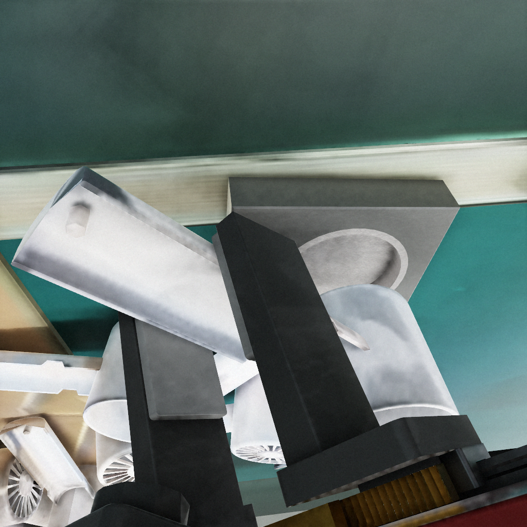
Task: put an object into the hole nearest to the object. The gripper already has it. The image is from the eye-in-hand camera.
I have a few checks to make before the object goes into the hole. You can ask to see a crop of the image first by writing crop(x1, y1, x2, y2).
crop(170, 160, 480, 470)
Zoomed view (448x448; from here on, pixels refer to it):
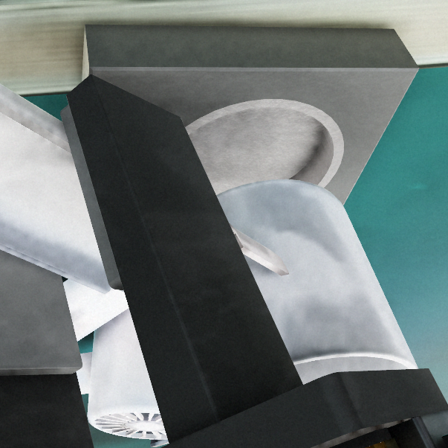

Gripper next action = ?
Move the object 3 mm right and 4 mm away from the camera. Then push it straight in.

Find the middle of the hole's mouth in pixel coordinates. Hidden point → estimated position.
(247,170)

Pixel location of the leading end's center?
(256,234)

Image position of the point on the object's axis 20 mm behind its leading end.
(273,290)

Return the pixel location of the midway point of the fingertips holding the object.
(52,171)

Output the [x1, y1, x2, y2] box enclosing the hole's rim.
[161, 107, 333, 222]

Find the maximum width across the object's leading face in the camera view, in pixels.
177

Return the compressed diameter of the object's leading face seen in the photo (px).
98

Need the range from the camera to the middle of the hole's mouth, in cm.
22.2 cm

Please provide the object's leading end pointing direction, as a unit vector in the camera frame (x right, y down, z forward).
[-0.12, -0.72, 0.68]

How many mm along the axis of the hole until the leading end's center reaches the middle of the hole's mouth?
28 mm

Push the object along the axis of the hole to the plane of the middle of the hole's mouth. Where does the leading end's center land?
(236,167)
